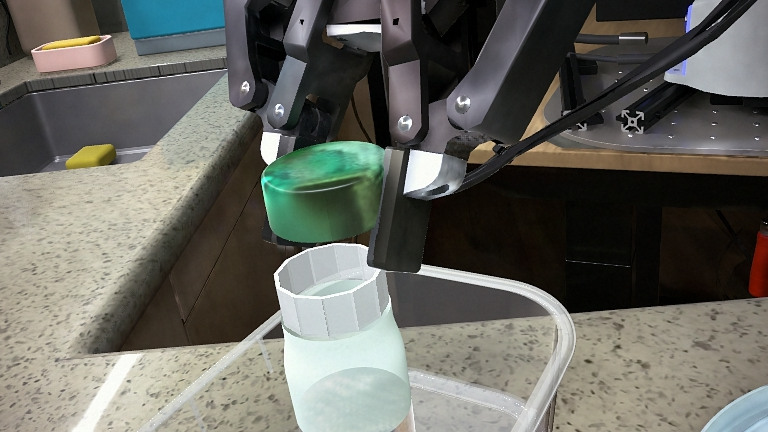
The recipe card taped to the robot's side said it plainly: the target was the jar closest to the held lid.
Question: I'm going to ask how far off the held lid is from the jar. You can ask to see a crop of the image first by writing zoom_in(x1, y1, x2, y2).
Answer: zoom_in(220, 150, 440, 370)
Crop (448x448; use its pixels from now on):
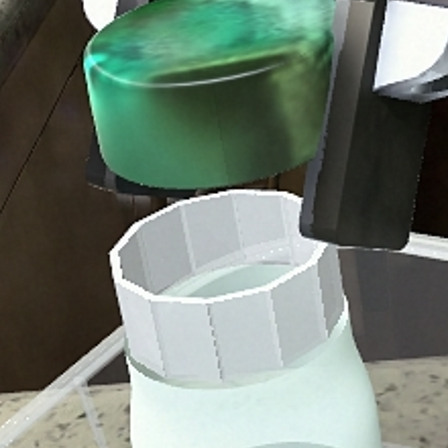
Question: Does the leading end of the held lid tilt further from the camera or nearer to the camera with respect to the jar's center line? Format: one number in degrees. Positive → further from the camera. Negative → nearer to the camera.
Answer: 0.0
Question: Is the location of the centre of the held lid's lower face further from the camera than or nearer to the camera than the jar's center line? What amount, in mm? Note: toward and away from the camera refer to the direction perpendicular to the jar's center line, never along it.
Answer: 7.1 mm further
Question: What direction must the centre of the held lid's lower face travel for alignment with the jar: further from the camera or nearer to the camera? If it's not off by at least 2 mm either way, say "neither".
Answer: Nearer
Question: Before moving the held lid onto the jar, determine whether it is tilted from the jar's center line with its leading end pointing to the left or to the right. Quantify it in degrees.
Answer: 0.1° right
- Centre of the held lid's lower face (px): (230, 128)
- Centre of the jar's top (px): (221, 242)
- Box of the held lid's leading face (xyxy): [101, 75, 358, 190]
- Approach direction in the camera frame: [0.13, 0.90, 0.42]
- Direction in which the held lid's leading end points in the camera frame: [0.13, 0.90, 0.42]
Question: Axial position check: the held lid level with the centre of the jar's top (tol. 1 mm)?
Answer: No
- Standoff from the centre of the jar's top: 16.2 mm
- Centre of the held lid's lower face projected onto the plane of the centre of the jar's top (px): (245, 217)
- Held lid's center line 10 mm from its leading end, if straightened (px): (220, 70)
